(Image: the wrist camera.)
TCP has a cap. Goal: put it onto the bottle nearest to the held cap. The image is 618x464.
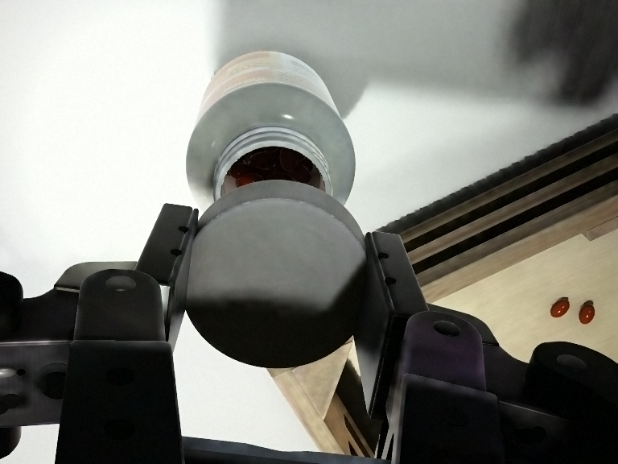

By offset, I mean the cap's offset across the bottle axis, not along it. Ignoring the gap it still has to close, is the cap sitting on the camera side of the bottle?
Yes
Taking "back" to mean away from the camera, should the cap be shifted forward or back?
back
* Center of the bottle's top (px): (273, 197)
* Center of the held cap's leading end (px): (277, 265)
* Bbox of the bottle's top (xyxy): [215, 141, 331, 249]
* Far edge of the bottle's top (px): (277, 250)
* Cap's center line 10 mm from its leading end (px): (276, 287)
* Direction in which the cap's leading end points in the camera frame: [-0.02, -0.40, 0.92]
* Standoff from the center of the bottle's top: 57 mm
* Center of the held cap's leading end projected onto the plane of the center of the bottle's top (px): (271, 179)
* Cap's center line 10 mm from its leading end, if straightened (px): (279, 287)
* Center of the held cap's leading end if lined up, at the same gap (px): (281, 287)
